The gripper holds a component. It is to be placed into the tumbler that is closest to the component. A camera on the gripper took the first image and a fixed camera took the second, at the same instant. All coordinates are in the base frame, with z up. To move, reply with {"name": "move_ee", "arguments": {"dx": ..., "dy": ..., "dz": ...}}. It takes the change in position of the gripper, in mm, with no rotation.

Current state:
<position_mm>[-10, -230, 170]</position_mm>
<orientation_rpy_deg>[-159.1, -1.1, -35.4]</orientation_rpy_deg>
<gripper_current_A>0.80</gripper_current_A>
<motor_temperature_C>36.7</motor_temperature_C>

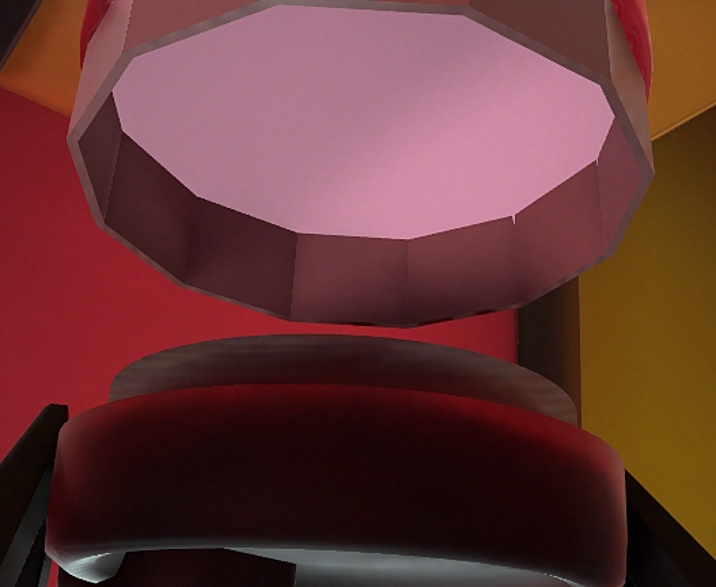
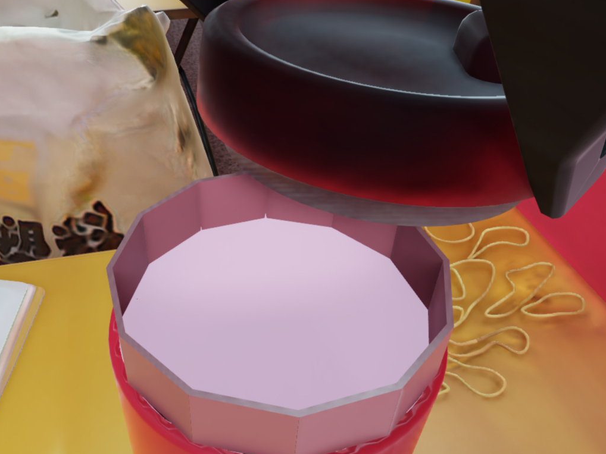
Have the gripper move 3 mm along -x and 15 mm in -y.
{"name": "move_ee", "arguments": {"dx": -3, "dy": -15, "dz": 0}}
